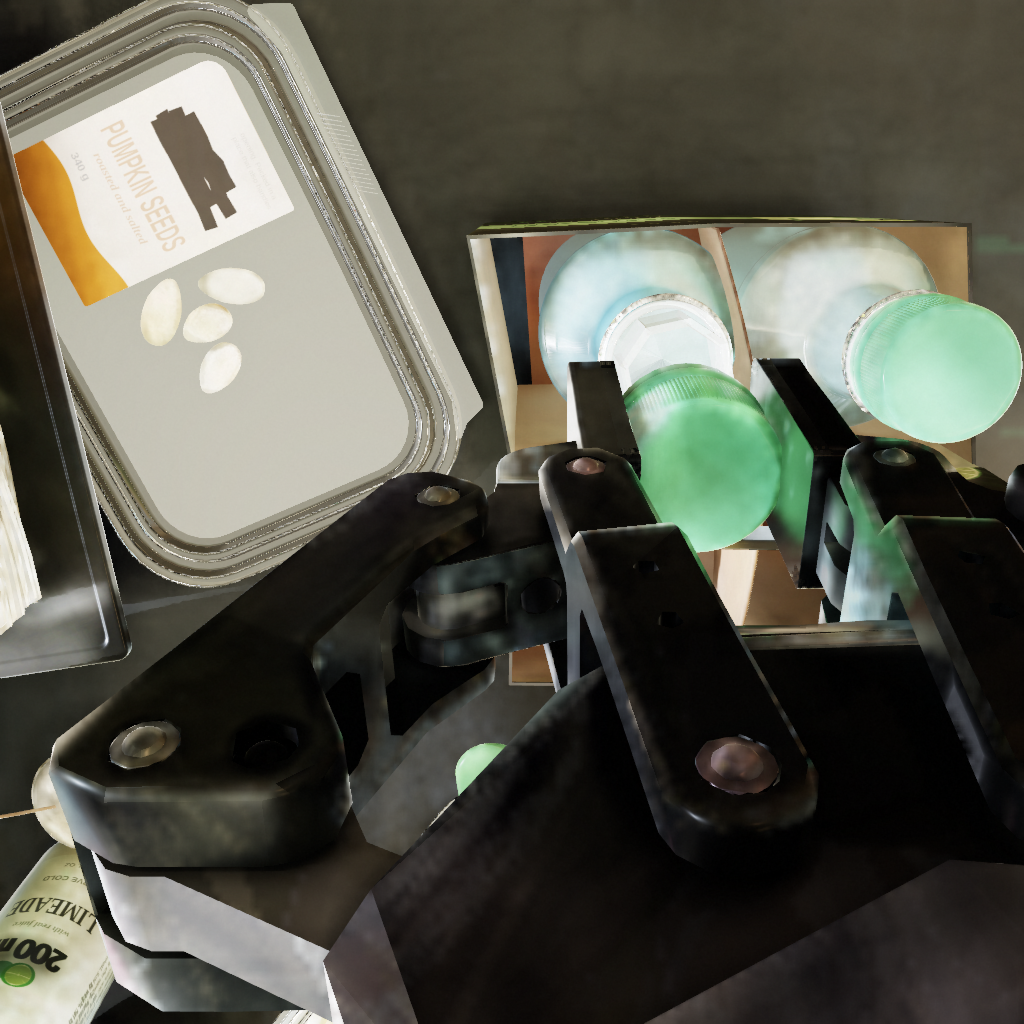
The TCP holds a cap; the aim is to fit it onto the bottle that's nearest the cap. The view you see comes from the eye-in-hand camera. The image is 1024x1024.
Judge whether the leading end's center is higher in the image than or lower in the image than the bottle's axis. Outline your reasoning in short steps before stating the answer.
Leading end at [681, 435], bottle at [677, 376]
Gap along the axis ≈ 17.6 mm
Pushed straight on, it lands at [668, 414]
Its miss has a component of 37.9 px down in the image
Scale that way ≈ 5.51 px/mm
Offset = 37.9 / 5.51 = 6.9 mm
=> Lower

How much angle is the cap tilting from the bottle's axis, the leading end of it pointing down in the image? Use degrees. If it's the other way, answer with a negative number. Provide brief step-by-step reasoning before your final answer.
Leading end at [681, 435]
10 mm back along its center line: [692, 458]
If it were straight, that would be at [690, 449]
The difference has a component of 8.5 px down in the image
At about 6.28 px/mm, that's 8.5 / 6.28 = 1.4 mm
Its tail end leans asin(1.4 / 10) = 8° that way, so its leading end points up in the image
=> -8

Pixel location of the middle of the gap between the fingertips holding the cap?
[678, 417]

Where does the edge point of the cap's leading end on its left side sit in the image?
[606, 436]

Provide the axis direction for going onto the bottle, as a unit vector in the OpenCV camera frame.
[0.02, -0.29, 0.96]

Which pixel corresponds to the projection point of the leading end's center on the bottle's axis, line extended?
[692, 394]

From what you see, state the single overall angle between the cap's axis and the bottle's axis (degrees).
8°
